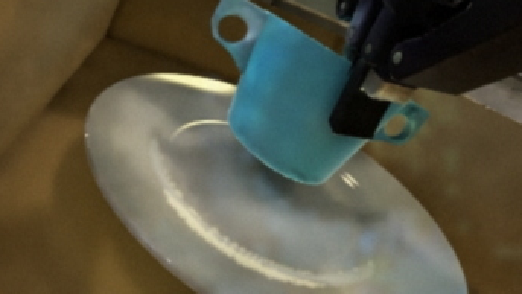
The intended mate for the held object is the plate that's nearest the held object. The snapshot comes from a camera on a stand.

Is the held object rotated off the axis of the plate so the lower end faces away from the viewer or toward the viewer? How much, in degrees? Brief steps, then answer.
If it were straight, the held object would be seen about 68° from end-on
It's seen about 73° from end-on
Its upper end leans 73 - 68 = 5° away from the viewer, so its lower end points toward the viewer
=> toward, 5°

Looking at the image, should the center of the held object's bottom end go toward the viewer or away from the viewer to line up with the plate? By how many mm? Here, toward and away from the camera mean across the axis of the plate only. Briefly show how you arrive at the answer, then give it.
Lower end at (275, 146), plate at (286, 160)
Gap along the axis ≈ 5.8 mm
Pushed straight in, it lands at (271, 155)
Its miss has a component of 2.0 px toward the viewer
Scale that way ≈ 0.72 px/mm
Offset = 2.0 / 0.72 = 2.8 mm
=> away, 2.8 mm

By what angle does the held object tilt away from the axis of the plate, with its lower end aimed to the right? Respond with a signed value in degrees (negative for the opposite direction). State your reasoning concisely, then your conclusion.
Lower end at (275, 146)
50 mm back along its center line: (319, 74)
If it were straight, that would be at (309, 70)
The difference has a component of 10.5 px to the right
At about 1.72 px/mm, that's 10.5 / 1.72 = 6.1 mm
Its upper end leans asin(6.1 / 50) = 7° that way, so its lower end points to the left
=> -7

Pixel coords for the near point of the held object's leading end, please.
(265, 165)

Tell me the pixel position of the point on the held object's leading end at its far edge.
(282, 132)

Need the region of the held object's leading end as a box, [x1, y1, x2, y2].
[226, 113, 323, 186]

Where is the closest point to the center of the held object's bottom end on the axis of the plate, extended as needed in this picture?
(290, 152)

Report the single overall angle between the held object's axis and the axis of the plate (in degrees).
9°
